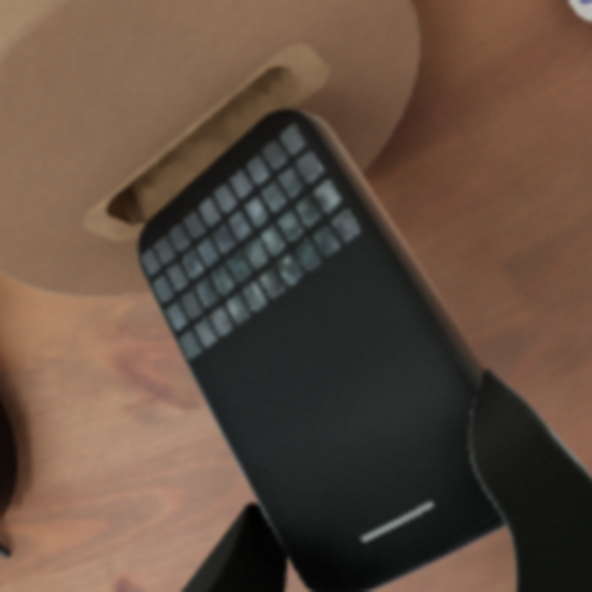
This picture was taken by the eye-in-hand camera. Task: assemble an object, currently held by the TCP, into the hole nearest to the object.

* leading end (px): (215, 172)
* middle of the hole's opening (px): (204, 150)
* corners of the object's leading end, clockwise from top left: (133, 229), (274, 101), (303, 111), (166, 232)
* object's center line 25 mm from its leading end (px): (263, 260)
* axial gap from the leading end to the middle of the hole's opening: 8.9 mm
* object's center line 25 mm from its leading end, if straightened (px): (260, 254)
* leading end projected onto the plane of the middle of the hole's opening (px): (201, 145)
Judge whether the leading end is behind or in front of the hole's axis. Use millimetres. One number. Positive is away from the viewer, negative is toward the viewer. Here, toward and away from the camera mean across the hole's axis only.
-2.1
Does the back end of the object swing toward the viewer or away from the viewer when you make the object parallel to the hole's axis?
toward
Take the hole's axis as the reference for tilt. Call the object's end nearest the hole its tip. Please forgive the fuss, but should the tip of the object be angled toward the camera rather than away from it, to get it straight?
No
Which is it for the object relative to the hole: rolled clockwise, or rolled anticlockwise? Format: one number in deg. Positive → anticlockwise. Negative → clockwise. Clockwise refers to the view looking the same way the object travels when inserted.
10
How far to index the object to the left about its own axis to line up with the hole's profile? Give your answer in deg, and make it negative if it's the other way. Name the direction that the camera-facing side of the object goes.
-10
